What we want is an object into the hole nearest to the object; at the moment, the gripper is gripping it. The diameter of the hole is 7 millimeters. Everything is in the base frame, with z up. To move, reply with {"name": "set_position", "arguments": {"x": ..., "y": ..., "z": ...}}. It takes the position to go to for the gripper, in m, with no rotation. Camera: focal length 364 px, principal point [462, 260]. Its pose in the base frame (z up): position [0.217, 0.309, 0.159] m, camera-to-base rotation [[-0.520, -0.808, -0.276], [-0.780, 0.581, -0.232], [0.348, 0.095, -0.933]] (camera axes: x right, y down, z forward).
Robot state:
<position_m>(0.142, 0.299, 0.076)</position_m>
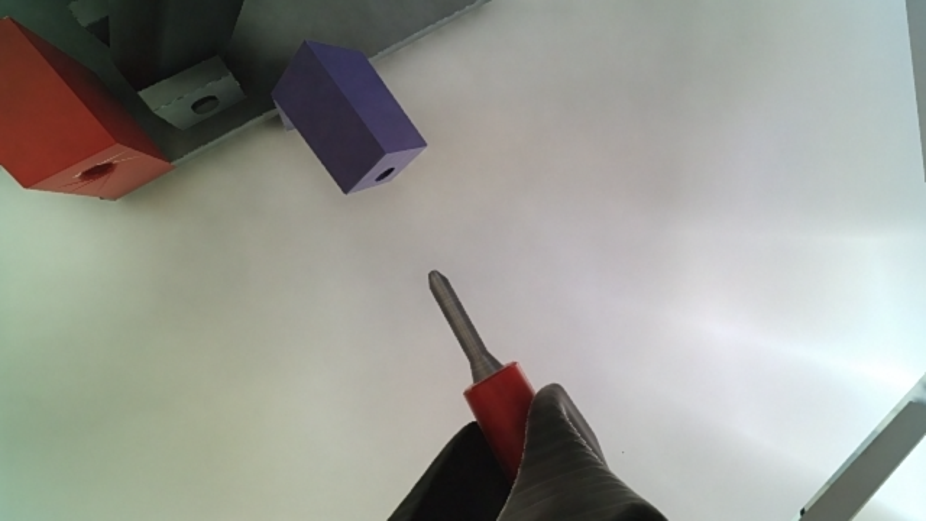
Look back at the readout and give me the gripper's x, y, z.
(0.142, 0.299, 0.076)
